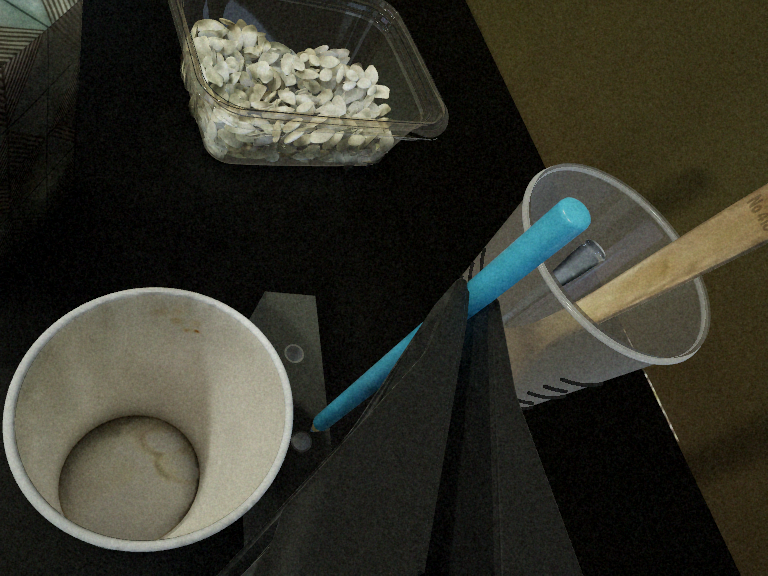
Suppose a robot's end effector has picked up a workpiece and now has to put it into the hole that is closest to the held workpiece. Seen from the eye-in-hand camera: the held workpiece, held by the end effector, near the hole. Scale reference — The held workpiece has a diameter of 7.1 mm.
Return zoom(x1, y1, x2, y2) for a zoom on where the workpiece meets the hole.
zoom(260, 370, 360, 470)
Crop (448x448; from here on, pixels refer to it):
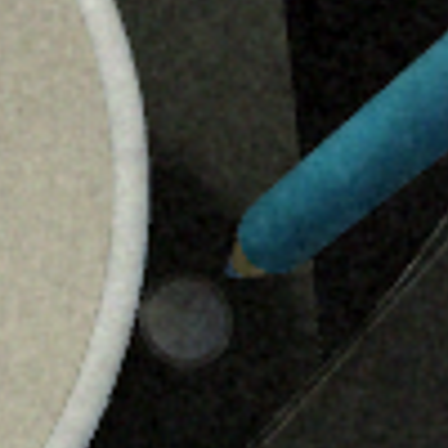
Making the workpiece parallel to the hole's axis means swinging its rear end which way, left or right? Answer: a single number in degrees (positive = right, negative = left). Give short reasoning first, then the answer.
Leading end at (231, 271)
50 mm back along its center line: (405, 128)
If it were straight, that would be at (435, 88)
The difference has a component of 28.2 px left
At about 11.54 px/mm, that's 28.2 / 11.54 = 2.4 mm
Its rear end leans asin(2.4 / 50) = 3° that way, so its leading end points right
Answer: 3
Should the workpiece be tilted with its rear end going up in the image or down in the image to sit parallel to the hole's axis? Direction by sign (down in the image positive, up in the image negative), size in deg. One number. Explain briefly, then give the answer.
Leading end at (231, 271)
50 mm back along its center line: (405, 128)
If it were straight, that would be at (435, 88)
The difference has a component of 44.3 px down in the image
At about 11.6 px/mm, that's 44.3 / 11.6 = 3.8 mm
Its rear end leans asin(3.8 / 50) = 4° that way, so its leading end points up in the image
Answer: -4
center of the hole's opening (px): (185, 319)
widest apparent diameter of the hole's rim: 80 px
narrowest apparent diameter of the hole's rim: 75 px
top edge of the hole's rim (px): (188, 280)
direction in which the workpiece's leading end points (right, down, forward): [-0.38, 0.43, 0.82]
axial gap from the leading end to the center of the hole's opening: 16.0 mm
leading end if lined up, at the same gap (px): (238, 271)
